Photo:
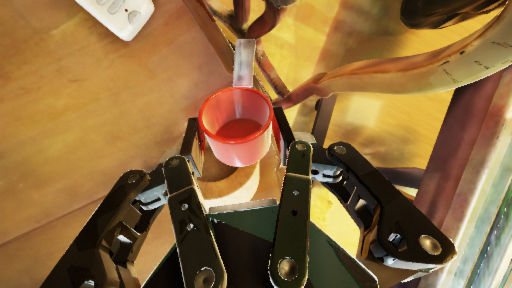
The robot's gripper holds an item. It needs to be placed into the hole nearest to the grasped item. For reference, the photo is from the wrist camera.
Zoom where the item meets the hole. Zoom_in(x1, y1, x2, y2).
zoom_in(140, 60, 320, 240)
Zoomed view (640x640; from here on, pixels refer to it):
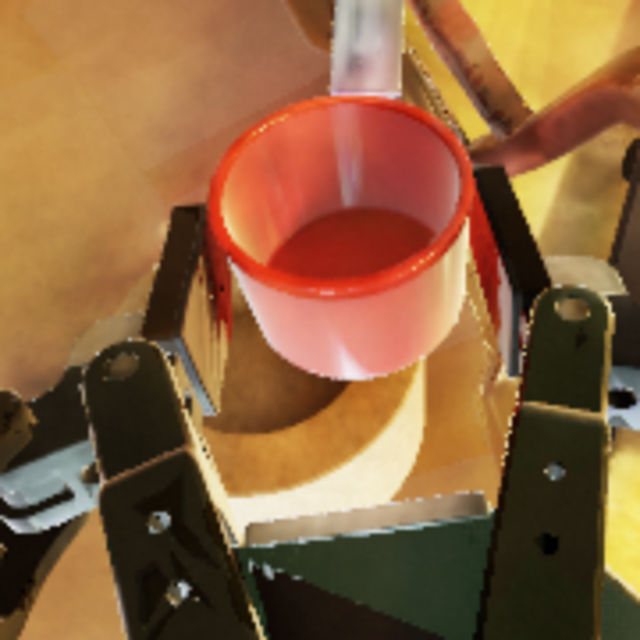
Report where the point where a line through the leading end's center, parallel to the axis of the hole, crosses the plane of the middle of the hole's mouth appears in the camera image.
(363, 311)
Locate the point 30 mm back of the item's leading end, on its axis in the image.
(343, 200)
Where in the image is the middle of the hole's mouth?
(262, 337)
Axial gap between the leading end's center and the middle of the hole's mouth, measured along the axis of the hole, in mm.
10.7 mm
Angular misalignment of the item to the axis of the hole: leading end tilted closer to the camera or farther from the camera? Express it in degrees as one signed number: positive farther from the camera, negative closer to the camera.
0
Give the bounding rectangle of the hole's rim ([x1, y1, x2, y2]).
[157, 256, 366, 435]
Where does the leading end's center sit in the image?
(359, 286)
